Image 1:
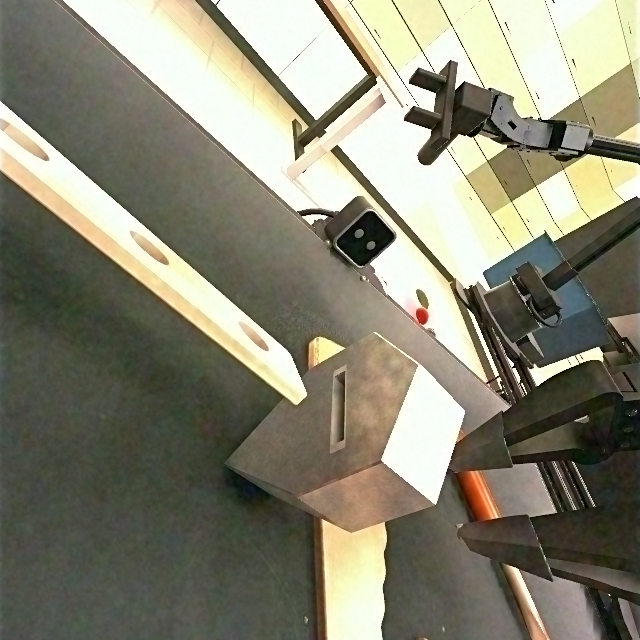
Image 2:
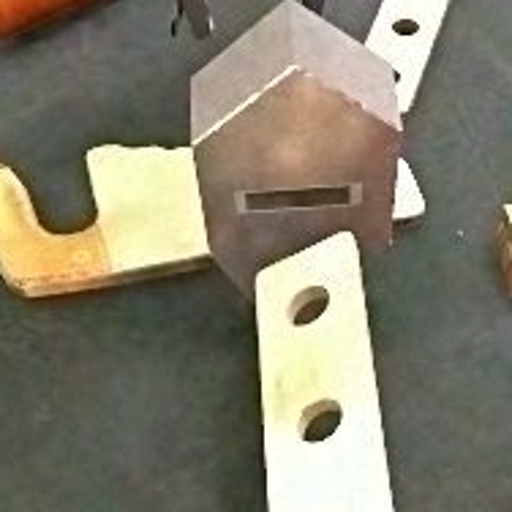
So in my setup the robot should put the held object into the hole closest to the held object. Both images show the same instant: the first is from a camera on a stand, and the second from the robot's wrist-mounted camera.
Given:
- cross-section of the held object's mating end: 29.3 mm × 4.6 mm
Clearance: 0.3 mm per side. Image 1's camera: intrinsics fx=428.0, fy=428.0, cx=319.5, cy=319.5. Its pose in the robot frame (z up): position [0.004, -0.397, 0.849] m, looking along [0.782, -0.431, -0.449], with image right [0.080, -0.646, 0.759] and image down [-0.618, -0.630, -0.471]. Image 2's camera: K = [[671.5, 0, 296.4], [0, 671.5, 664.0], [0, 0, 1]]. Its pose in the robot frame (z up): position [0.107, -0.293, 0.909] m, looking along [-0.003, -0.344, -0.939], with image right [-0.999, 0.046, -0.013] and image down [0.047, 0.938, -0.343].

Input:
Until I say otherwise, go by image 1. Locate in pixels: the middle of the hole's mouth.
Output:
(338, 405)
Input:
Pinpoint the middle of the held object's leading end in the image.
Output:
(293, 378)
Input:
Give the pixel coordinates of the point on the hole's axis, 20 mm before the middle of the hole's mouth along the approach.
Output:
(299, 371)
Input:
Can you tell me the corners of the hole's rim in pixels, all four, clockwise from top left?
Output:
(334, 376), (345, 370), (344, 439), (331, 445)
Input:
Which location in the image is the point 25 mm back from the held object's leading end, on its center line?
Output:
(236, 330)
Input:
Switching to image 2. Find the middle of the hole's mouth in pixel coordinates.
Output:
(298, 198)
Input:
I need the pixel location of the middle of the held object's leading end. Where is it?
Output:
(304, 257)
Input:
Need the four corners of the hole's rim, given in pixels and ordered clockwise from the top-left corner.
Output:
(244, 193), (351, 185), (351, 204), (246, 211)
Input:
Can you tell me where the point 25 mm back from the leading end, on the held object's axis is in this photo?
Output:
(311, 325)
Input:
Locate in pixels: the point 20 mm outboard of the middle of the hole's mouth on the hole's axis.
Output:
(302, 250)
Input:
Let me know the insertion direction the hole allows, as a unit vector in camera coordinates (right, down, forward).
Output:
[-0.06, -0.94, 0.34]
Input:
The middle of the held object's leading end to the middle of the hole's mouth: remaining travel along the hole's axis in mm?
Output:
19 mm
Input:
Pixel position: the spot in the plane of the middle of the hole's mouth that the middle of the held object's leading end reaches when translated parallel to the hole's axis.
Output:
(300, 209)
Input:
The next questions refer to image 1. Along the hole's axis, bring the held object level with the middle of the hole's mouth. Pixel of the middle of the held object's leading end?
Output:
(331, 409)
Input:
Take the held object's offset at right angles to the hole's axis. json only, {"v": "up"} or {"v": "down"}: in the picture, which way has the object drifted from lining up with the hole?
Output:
{"v": "down"}
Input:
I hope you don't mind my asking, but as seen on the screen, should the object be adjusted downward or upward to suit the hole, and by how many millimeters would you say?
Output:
Upward, 3 mm
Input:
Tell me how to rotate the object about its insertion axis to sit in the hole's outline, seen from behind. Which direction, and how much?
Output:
Clockwise, 23 degrees
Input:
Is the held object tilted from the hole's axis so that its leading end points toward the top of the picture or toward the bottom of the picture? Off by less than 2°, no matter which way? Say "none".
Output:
none
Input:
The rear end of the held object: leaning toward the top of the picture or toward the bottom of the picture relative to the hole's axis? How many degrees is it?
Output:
0°
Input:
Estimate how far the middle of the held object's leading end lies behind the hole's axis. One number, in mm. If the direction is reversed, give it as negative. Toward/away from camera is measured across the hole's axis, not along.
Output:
2
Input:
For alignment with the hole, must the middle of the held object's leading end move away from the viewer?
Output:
No
